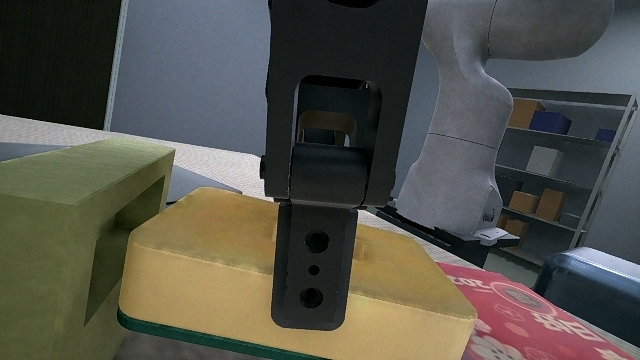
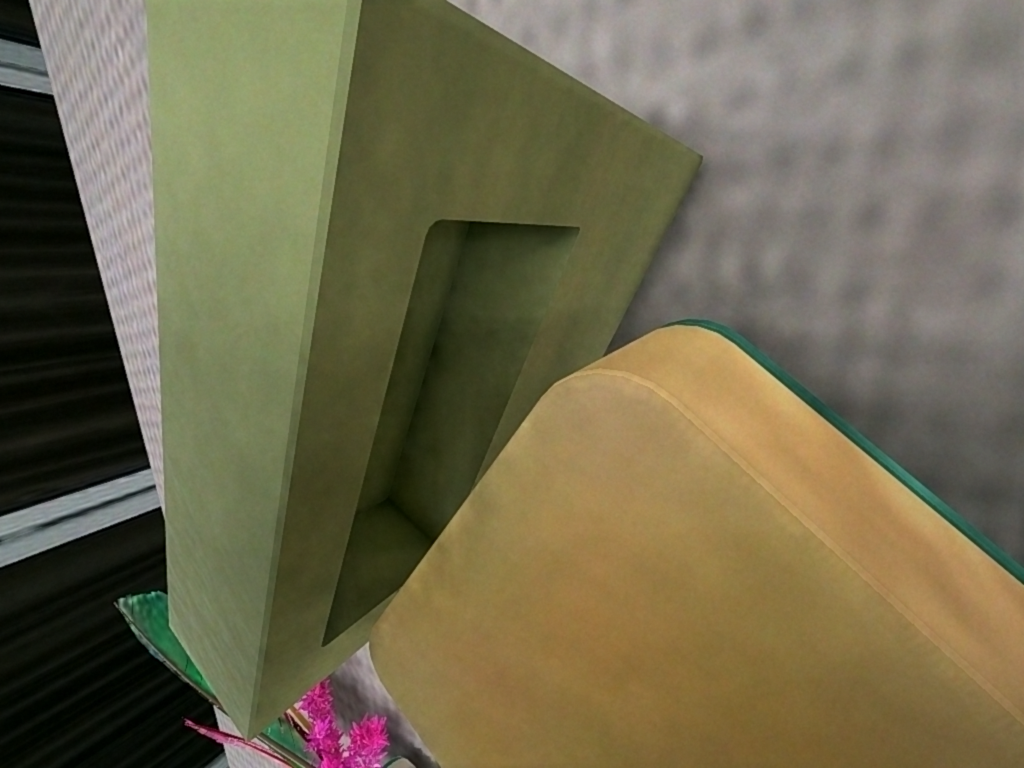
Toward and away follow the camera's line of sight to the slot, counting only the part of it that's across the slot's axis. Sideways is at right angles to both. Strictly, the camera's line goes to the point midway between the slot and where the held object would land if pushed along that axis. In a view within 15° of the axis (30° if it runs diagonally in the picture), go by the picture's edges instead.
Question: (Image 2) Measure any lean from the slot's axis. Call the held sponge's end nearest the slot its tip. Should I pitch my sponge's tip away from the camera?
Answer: Yes.
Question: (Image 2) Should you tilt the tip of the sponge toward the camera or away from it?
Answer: away
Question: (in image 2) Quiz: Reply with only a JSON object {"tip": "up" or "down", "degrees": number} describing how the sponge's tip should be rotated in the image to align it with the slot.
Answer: {"tip": "down", "degrees": 8}
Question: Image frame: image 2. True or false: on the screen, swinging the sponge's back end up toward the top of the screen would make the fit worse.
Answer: False
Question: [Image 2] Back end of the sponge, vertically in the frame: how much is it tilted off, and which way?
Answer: 8°, down
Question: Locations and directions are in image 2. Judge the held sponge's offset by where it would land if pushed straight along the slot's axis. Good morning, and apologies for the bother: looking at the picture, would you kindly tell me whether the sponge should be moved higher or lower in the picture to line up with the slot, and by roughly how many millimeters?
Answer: Lower, by 1 mm
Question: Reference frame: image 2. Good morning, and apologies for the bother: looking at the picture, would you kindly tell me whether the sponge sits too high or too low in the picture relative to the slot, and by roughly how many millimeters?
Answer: Too high, by 1 mm
